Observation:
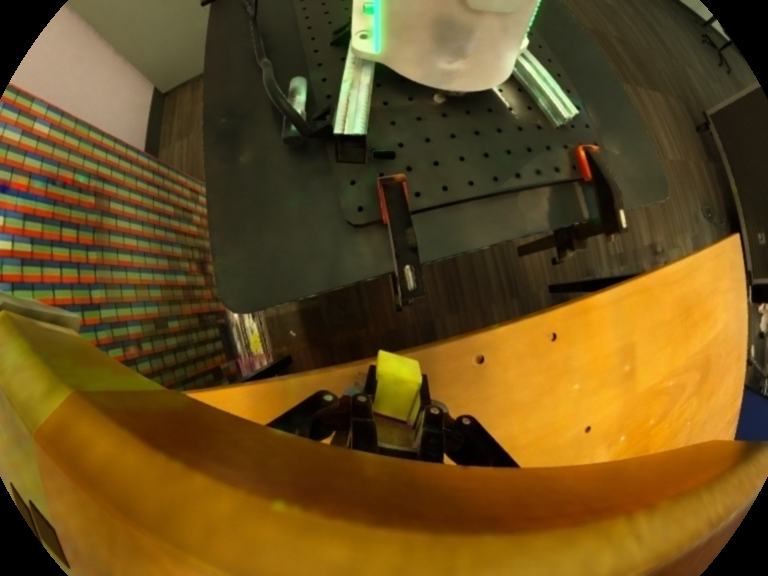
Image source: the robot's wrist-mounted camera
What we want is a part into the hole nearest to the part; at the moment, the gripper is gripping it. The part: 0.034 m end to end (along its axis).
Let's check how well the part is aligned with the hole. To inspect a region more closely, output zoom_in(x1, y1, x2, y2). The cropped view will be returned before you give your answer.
zoom_in(330, 340, 430, 440)
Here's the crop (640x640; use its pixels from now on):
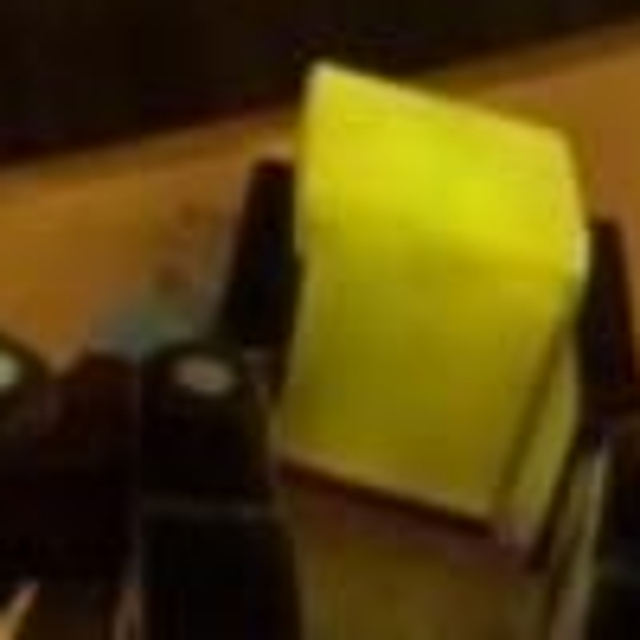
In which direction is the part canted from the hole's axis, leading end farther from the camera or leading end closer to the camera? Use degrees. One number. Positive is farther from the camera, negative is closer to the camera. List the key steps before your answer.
If it were straight, the part would be seen about 49° from end-on
It's seen about 49° from end-on
Its back end leans 49 - 49 = 0°
Final answer: 0
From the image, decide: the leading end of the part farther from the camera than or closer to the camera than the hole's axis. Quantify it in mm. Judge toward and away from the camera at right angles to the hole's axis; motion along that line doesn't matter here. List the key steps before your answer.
Leading end at [374, 407], hole at [400, 428]
Gap along the axis ≈ 5.3 mm
Pushed straight in, it lands at [365, 440]
Its miss has a component of 20.7 px closer to the camera
Scale that way ≈ 5.62 px/mm
Offset = 20.7 / 5.62 = 3.7 mm
Final answer: closer, 3.7 mm
